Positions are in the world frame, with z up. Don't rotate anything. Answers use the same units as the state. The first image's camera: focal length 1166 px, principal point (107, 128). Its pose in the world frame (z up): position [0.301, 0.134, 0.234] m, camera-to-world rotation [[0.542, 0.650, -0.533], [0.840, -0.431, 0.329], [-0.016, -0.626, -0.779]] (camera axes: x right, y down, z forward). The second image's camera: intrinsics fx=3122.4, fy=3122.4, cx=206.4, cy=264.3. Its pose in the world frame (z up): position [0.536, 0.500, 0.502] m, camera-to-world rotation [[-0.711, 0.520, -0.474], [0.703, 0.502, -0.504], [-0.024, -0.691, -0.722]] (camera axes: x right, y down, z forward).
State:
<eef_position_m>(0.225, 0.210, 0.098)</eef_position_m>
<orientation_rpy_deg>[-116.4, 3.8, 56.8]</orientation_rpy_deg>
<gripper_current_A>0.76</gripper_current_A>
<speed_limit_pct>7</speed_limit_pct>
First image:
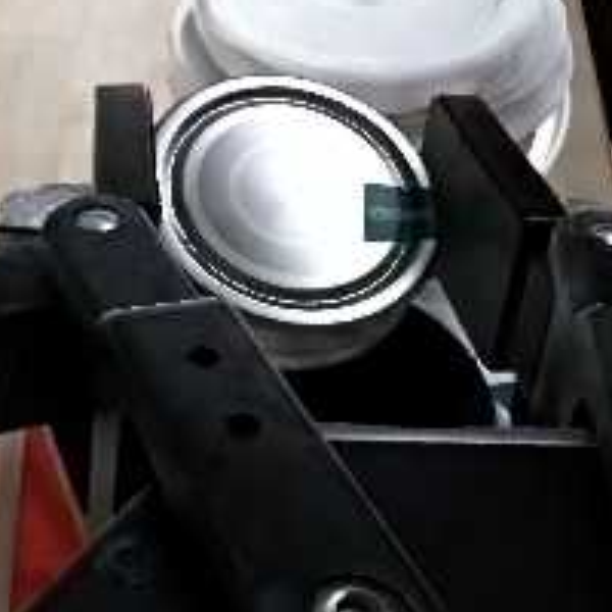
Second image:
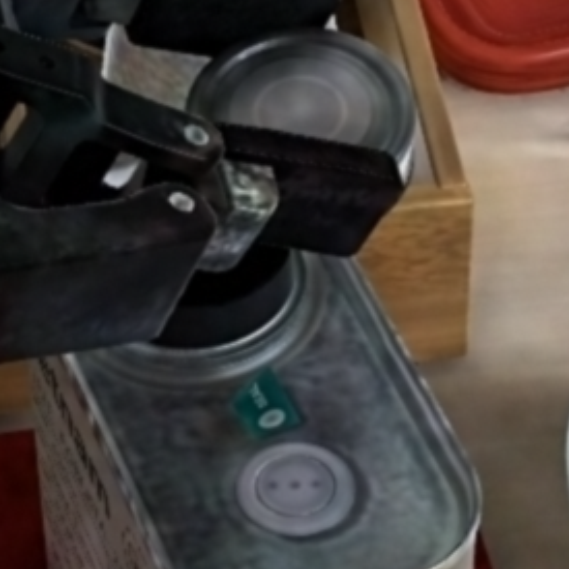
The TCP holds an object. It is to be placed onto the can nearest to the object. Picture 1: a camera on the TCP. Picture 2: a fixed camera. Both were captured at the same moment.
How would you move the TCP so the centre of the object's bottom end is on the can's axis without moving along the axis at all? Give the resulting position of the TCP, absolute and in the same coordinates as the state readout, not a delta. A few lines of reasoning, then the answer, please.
Now at (0.225, 0.210, 0.098)
Move by (0.025, -0.004, 0.000)
x: 0.225 + 0.025 = 0.250
y: 0.210 - 0.004 = 0.206
z: 0.098 + 0.000 = 0.098
Final answer: (0.250, 0.206, 0.098)
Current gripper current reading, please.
0.76 A
